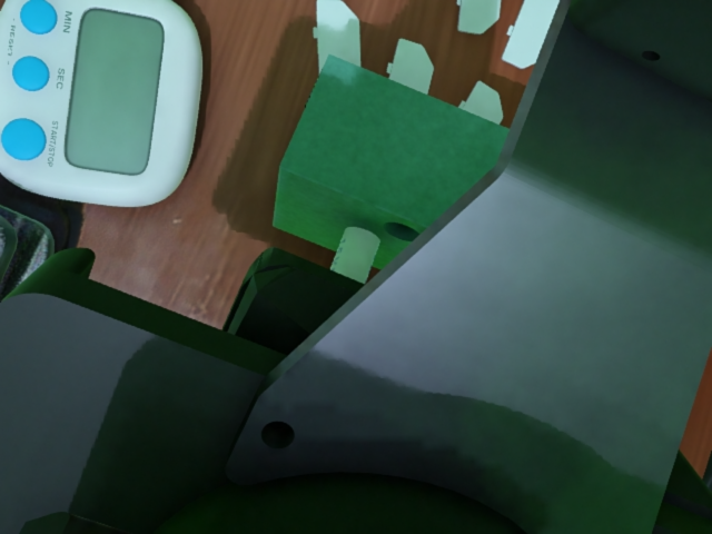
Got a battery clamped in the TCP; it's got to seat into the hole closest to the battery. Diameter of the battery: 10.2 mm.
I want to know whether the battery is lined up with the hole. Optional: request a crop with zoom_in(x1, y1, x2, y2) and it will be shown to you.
zoom_in(260, 160, 440, 340)
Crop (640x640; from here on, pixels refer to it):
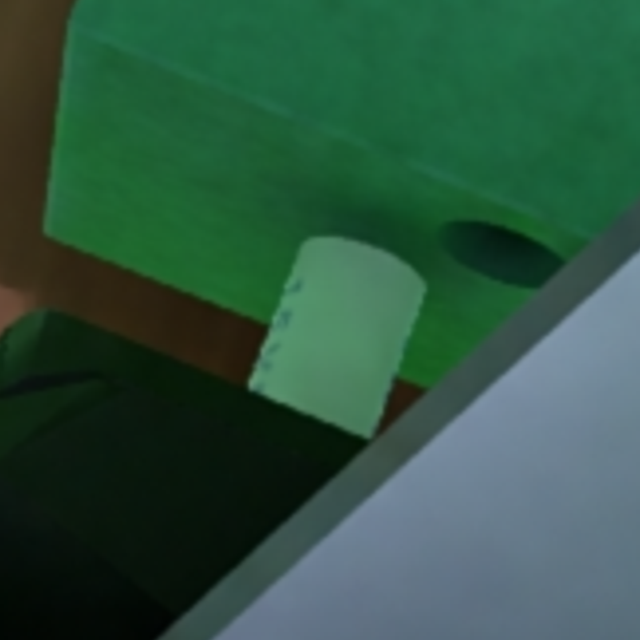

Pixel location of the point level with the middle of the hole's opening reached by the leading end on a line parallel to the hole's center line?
(376,233)

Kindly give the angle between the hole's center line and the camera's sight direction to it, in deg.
68.2

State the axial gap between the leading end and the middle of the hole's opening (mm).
2.7

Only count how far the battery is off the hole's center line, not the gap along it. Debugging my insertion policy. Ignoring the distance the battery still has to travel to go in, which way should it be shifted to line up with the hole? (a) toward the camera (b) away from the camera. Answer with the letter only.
a

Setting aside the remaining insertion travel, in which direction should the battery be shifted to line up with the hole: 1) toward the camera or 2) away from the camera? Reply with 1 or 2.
1

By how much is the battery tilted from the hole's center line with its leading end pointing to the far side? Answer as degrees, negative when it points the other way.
0.2

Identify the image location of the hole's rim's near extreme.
(514,230)

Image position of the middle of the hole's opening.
(503,255)

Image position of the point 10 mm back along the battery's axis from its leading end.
(323,377)

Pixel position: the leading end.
(365,263)
